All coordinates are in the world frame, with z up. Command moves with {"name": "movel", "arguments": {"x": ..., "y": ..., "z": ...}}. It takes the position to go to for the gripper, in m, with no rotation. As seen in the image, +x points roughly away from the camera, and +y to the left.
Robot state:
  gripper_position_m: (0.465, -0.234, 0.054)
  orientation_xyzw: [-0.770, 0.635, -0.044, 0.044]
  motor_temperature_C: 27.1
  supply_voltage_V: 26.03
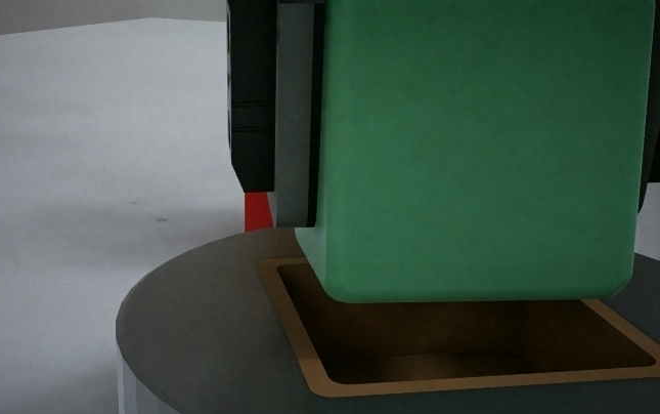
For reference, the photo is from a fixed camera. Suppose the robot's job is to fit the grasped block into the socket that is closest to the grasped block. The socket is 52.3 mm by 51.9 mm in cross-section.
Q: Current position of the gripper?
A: (0.465, -0.234, 0.054)
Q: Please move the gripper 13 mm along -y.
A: {"name": "movel", "arguments": {"x": 0.465, "y": -0.247, "z": 0.054}}
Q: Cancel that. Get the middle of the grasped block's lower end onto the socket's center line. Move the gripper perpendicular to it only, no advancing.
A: {"name": "movel", "arguments": {"x": 0.462, "y": -0.235, "z": 0.054}}
